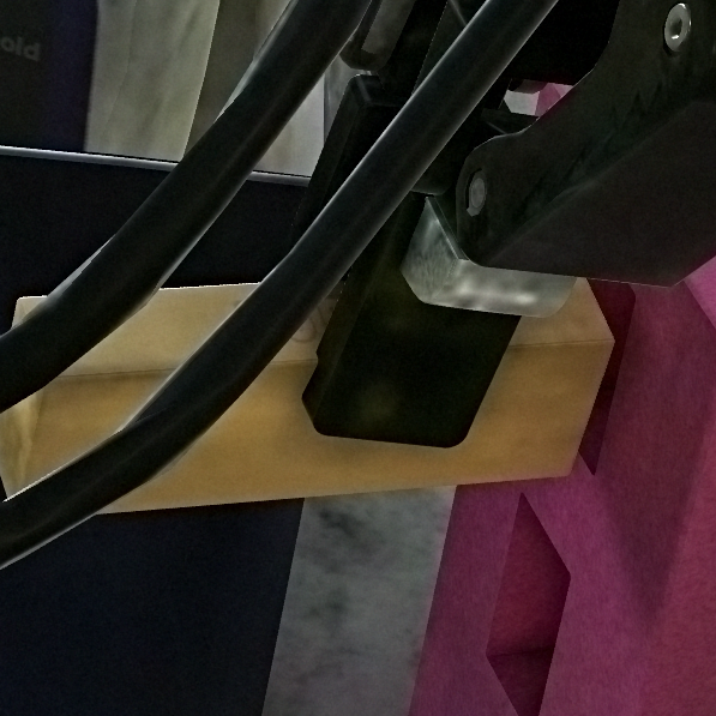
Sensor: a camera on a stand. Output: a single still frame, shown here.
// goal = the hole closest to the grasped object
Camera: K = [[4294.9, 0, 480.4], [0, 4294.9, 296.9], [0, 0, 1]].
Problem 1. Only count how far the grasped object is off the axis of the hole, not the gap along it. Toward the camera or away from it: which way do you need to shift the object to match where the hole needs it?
Away
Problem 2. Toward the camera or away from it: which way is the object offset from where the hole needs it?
Toward
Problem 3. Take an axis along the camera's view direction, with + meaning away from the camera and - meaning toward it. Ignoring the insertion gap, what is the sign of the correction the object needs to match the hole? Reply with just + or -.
+
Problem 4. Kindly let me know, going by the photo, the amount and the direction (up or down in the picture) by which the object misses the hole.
Down, 3 mm
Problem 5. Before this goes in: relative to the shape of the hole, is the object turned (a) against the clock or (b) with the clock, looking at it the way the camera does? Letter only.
b
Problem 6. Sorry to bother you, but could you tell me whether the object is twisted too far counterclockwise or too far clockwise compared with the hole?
Clockwise
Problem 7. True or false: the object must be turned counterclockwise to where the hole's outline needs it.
True
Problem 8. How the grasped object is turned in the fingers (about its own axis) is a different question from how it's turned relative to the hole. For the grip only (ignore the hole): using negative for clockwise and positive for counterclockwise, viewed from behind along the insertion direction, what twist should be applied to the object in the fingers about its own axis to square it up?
7.5°
